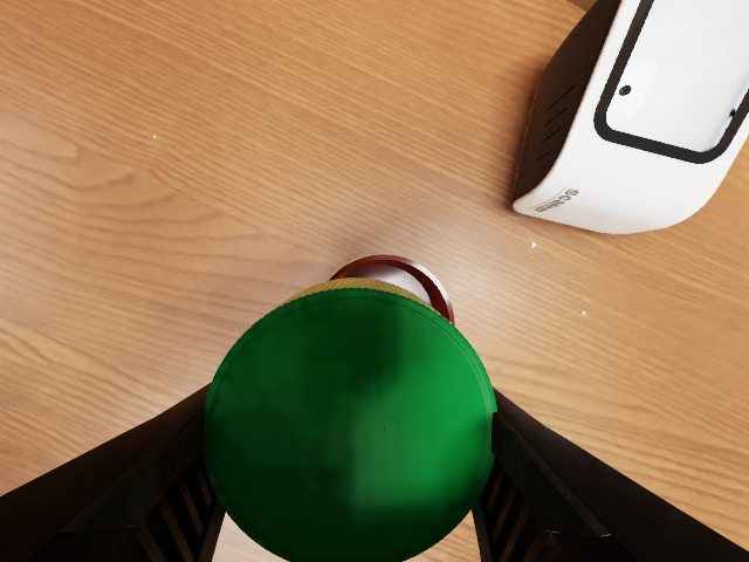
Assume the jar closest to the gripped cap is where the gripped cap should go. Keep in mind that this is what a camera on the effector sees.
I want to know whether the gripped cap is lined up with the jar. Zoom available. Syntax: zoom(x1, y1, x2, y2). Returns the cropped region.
zoom(90, 140, 480, 530)
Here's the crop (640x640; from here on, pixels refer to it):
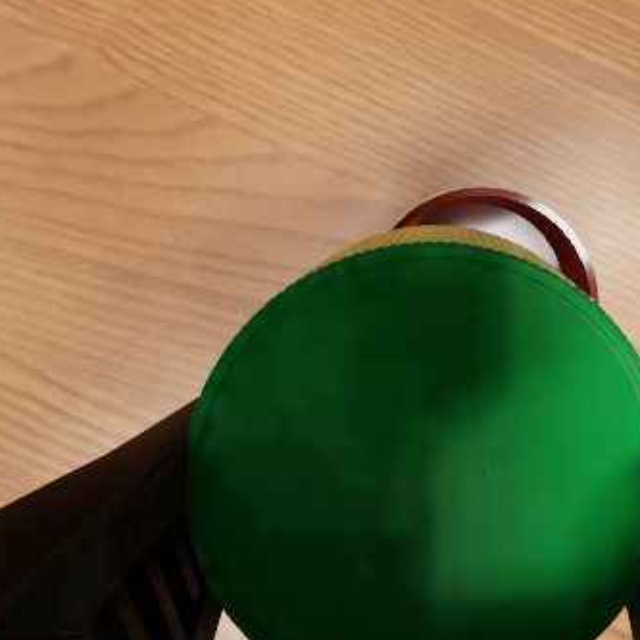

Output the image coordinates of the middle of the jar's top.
[482, 305]

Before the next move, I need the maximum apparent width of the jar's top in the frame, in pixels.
238 px

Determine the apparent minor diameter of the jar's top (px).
232 px

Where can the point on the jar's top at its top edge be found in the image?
[482, 186]

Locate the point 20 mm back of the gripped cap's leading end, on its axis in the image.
[433, 467]

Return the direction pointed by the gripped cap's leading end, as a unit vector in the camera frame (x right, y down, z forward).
[-0.05, -0.08, 1.00]

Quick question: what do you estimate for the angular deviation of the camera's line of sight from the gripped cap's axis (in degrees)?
25°

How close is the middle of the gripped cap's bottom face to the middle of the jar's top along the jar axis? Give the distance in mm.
Unclear when looking along the axis: roughly 25 to 38 mm. A look from the side would settle it.

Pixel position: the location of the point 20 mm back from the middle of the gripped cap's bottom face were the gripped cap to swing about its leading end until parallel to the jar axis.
[434, 456]

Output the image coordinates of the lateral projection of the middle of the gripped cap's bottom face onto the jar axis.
[495, 327]

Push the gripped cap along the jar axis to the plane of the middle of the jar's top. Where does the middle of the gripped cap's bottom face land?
[436, 364]

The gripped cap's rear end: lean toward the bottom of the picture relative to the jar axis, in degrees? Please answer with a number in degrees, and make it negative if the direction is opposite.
+5

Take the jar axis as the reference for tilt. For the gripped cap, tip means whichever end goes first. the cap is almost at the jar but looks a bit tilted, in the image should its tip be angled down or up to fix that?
its tip should be angled down.

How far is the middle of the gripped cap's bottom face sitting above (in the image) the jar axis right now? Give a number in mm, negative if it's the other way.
-14
